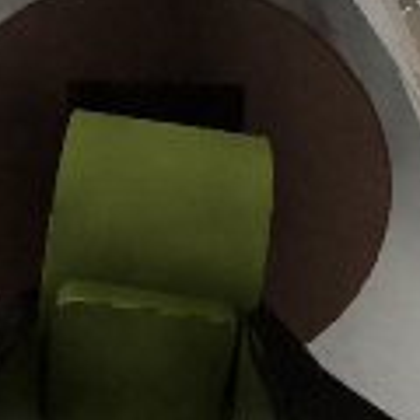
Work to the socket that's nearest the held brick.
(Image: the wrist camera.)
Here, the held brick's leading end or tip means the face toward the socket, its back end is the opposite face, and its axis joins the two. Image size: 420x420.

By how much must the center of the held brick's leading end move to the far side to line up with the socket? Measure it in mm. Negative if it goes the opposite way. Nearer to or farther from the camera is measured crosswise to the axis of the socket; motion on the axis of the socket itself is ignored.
0.8
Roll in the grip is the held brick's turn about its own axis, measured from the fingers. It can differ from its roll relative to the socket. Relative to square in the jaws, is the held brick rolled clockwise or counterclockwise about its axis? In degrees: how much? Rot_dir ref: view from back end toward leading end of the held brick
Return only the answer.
8° clockwise
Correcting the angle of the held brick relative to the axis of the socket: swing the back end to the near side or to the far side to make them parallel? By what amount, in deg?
1° to the far side
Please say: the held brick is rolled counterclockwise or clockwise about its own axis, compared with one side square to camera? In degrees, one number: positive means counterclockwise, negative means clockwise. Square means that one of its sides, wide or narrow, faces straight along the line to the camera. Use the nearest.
-4
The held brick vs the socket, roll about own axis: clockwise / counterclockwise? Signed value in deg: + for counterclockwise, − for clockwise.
-7
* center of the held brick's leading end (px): (150, 251)
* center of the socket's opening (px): (154, 201)
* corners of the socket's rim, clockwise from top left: (66, 79), (246, 84), (234, 312), (71, 305)
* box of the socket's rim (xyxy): [66, 79, 246, 312]
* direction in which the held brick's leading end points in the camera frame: [0.05, -0.31, 0.95]
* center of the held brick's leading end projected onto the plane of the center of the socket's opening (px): (155, 197)
